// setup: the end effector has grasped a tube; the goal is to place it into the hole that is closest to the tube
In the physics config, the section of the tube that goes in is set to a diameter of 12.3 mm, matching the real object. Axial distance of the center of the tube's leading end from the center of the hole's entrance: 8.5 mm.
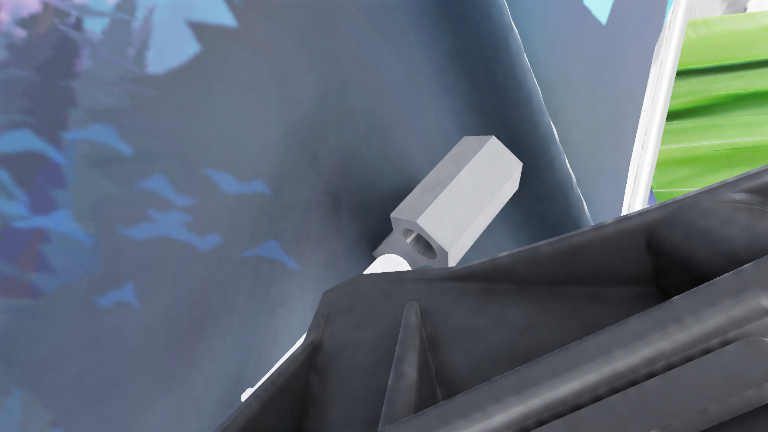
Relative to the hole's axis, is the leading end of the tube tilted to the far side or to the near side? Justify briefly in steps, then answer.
If it were straight, the tube would be seen about 72° from end-on
It's seen about 58° from end-on
Its back end leans 72 - 58 = 14° to the near side, so its leading end points to the far side
Answer: far side

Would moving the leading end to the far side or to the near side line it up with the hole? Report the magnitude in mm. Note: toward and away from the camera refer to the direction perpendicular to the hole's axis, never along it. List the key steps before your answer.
Leading end at (402, 263), hole at (419, 244)
Gap along the axis ≈ 8.5 mm
Pushed straight in, it lands at (420, 243)
Its miss has a component of 1.3 px to the near side
Scale that way ≈ 1.2 px/mm
Offset = 1.3 / 1.2 = 1.1 mm
Answer: 1.1 mm to the far side
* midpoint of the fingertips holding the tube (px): (356, 302)
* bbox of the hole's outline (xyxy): [402, 228, 436, 259]
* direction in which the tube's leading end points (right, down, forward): [0.59, -0.57, 0.58]
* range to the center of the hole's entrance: 12.7 cm
